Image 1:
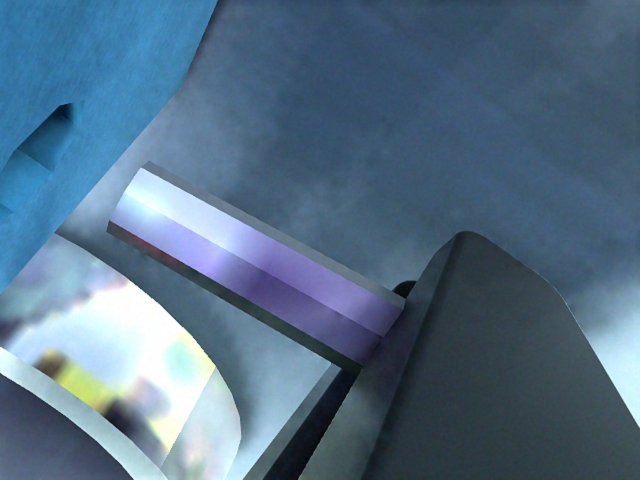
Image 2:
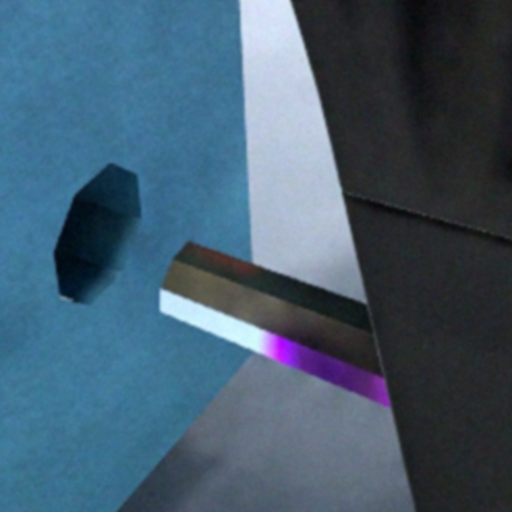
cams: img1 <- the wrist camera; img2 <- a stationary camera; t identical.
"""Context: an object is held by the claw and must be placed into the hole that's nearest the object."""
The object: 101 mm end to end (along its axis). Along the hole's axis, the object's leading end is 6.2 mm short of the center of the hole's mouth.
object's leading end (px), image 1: (127, 195)
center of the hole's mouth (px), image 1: (35, 163)
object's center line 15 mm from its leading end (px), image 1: (304, 294)
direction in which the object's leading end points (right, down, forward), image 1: [-0.85, -0.49, -0.19]
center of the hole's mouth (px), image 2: (99, 235)
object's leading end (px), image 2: (179, 277)
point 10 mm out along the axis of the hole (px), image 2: (221, 277)
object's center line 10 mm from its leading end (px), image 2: (304, 326)
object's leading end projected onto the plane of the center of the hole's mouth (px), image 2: (104, 251)
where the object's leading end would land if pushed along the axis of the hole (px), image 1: (52, 143)
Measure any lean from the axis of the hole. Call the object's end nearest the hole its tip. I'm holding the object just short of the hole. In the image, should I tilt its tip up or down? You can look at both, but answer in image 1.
Up
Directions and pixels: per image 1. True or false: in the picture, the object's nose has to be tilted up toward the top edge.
True
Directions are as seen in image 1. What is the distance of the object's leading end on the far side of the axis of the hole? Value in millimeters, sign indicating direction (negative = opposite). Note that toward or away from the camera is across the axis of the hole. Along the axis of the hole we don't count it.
0.4
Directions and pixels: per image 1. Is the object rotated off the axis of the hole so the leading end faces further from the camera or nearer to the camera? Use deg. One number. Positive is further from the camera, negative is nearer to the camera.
0
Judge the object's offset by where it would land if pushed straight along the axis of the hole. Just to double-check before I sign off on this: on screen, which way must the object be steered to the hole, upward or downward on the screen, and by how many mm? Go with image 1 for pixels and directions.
Downward, 1.8 mm
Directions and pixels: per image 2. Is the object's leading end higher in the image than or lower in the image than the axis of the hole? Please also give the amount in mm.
1.0 mm lower
